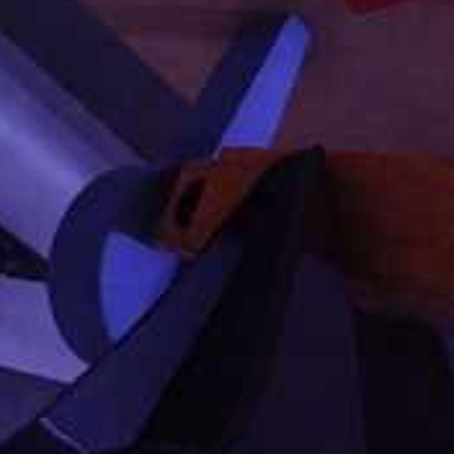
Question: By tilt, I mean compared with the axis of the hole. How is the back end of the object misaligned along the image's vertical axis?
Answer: Tilted down
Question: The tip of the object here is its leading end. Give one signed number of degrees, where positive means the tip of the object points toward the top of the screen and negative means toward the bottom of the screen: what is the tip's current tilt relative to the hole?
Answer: 5
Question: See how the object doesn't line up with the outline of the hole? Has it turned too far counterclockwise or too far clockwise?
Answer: counterclockwise
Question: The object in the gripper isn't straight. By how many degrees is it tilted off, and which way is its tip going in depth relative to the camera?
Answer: 7°, tip away from the camera
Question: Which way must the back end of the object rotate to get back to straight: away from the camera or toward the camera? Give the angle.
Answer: Away from the camera, 7°
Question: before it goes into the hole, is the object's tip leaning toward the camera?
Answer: no
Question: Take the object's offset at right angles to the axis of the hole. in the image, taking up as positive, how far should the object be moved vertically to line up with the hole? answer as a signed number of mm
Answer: -13.5 mm
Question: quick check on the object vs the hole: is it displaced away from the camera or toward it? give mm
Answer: toward the camera, 6.5 mm
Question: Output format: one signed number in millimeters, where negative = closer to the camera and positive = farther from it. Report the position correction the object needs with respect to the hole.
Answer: 6.5
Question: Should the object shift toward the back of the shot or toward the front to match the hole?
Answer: Toward the back
